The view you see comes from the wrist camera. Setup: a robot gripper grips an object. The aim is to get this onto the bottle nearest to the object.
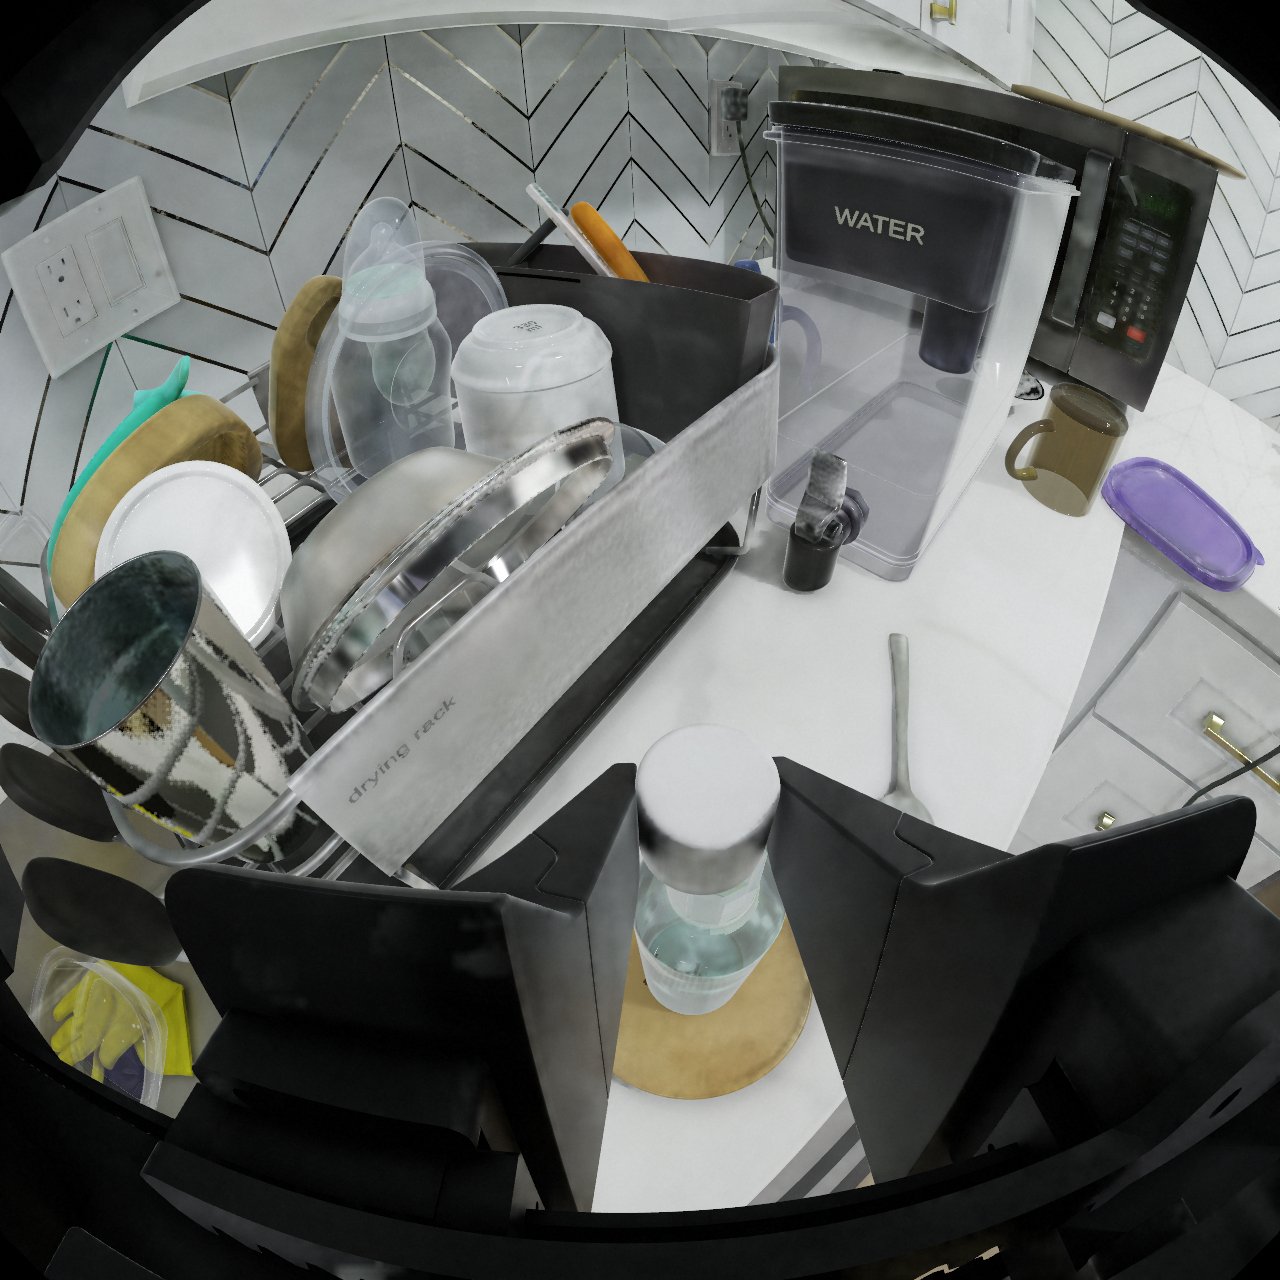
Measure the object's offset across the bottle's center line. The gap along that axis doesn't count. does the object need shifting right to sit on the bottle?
yes
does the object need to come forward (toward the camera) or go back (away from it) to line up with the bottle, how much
forward, 2 mm
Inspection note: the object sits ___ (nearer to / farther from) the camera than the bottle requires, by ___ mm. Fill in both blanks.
Farther from, 2 mm
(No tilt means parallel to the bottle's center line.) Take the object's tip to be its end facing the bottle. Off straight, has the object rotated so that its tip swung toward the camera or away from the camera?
Toward the camera
